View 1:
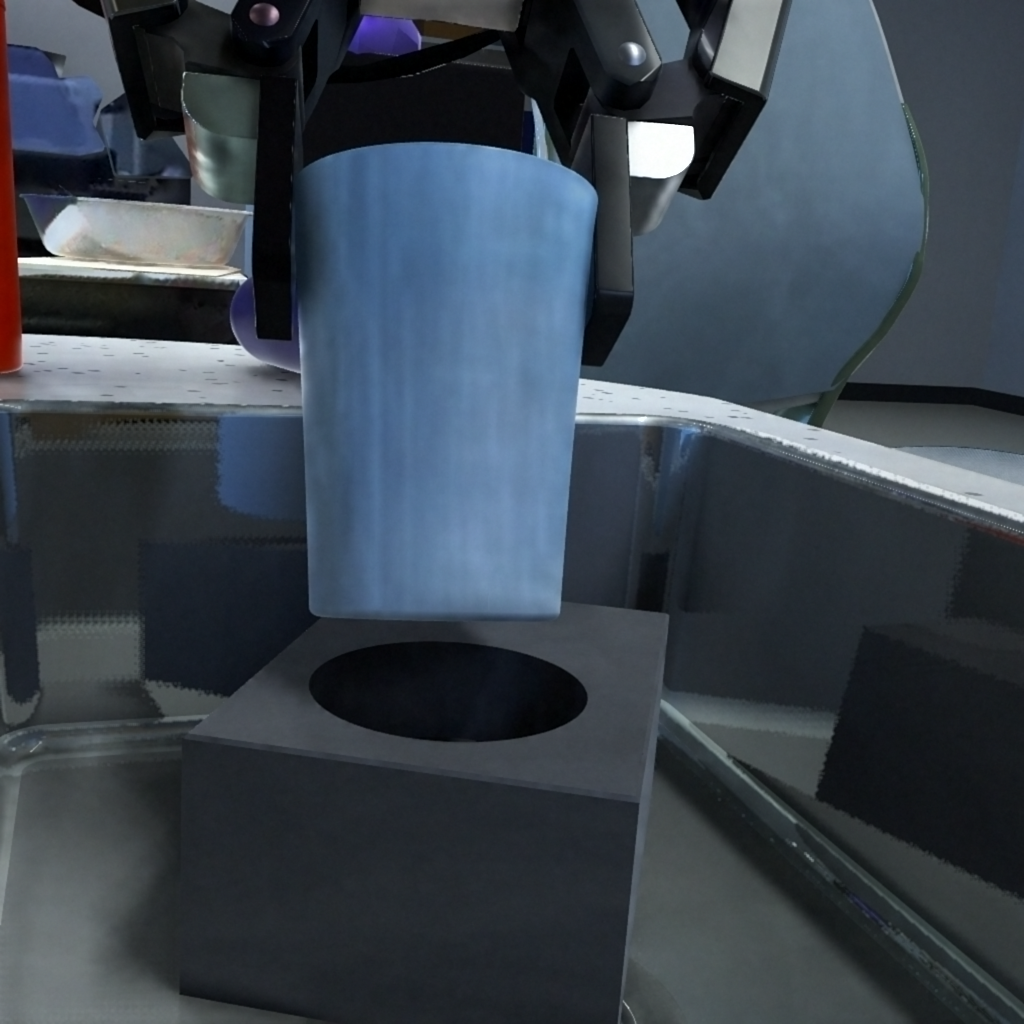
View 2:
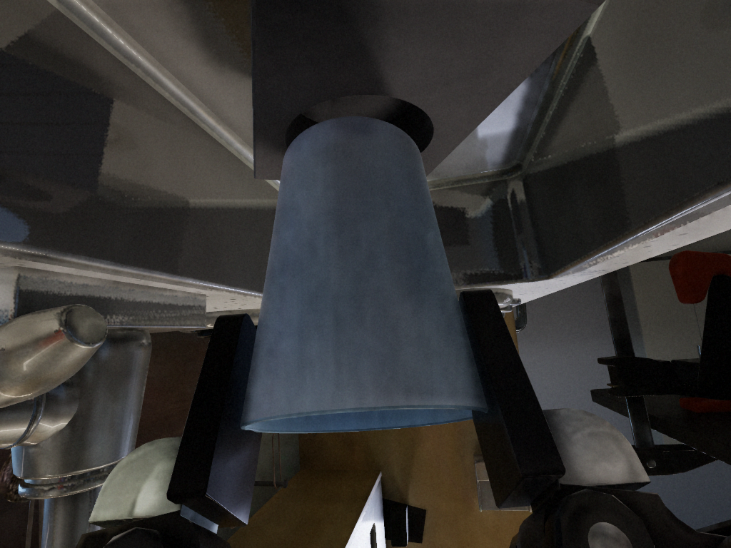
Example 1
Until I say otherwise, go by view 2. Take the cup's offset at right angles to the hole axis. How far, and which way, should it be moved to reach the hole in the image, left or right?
2.6 mm right

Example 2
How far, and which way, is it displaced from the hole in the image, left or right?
2.6 mm left

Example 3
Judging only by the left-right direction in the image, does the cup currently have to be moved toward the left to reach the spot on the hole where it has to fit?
No

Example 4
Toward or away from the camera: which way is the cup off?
Toward the camera

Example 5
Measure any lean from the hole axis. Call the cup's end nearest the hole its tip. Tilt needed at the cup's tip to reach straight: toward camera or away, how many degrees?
Toward, 16°
